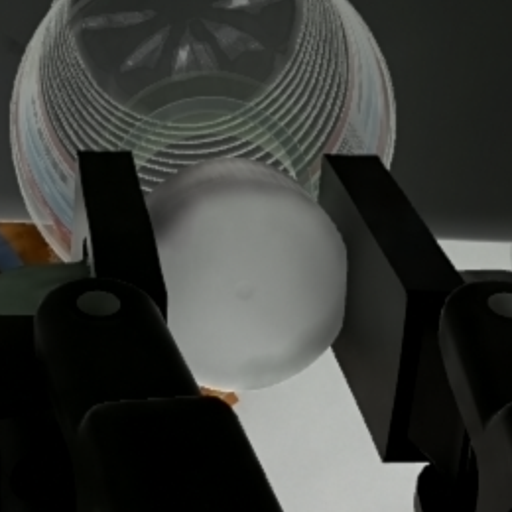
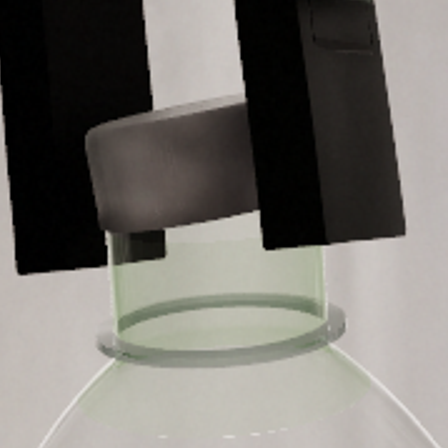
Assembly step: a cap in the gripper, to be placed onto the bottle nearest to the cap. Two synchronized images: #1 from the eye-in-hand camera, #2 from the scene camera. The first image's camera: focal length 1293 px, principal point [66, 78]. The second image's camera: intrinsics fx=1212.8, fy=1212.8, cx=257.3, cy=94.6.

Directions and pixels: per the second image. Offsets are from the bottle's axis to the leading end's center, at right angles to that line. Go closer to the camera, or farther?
Closer.
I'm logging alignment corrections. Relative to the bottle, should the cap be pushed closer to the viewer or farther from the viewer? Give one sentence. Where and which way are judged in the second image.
It should be pushed closer to the viewer.
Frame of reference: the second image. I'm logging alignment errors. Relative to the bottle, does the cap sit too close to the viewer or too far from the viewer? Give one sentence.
It sits too far from the viewer.
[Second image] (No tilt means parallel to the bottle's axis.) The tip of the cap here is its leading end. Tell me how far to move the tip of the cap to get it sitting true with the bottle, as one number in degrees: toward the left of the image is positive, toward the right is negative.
8°
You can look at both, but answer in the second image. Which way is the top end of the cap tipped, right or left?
It's tipped left.
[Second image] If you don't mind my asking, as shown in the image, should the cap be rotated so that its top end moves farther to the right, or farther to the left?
Its top end should move 8° farther to the right.
